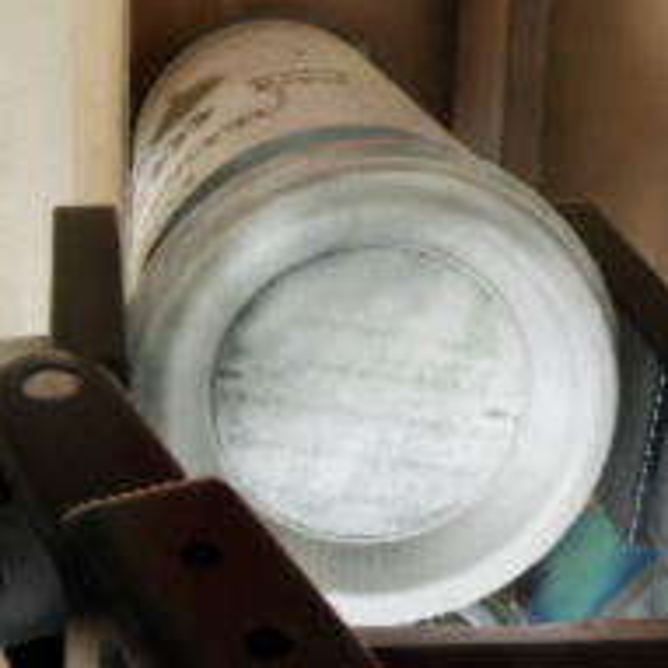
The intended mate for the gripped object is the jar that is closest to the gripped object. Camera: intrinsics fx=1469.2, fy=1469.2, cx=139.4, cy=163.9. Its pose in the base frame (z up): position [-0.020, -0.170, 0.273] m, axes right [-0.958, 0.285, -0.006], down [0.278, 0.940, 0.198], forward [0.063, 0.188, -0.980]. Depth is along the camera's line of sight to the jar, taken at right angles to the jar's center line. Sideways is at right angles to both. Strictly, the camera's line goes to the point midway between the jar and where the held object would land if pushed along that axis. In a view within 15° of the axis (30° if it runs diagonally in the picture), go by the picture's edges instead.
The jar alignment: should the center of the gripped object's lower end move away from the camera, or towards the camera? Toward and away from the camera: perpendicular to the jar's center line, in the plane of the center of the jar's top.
away
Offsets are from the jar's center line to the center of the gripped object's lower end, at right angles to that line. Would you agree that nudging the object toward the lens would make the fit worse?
Yes
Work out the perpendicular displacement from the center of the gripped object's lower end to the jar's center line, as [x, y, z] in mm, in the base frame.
[-0.3, 2.1, 0.0]
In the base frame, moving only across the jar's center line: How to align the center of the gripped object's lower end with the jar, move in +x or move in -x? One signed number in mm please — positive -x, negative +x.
0.3
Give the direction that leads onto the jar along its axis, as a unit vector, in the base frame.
[0.00, 0.00, -1.00]
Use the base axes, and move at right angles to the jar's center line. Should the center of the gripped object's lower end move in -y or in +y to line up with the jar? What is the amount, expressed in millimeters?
2.1 mm +y
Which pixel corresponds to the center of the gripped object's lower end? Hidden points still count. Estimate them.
[364, 384]
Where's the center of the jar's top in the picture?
[347, 342]
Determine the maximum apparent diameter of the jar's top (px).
441
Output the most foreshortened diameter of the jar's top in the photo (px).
414
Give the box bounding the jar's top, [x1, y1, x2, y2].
[128, 125, 567, 545]
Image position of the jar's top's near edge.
[264, 141]
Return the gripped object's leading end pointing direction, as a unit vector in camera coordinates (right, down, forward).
[-0.03, -0.26, 0.96]
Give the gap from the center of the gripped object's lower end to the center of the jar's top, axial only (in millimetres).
19.0
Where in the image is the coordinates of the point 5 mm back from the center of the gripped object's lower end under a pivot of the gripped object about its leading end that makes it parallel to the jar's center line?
[372, 402]
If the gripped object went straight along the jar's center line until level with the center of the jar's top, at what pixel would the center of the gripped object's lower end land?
[340, 325]
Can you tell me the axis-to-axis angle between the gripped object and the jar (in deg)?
4
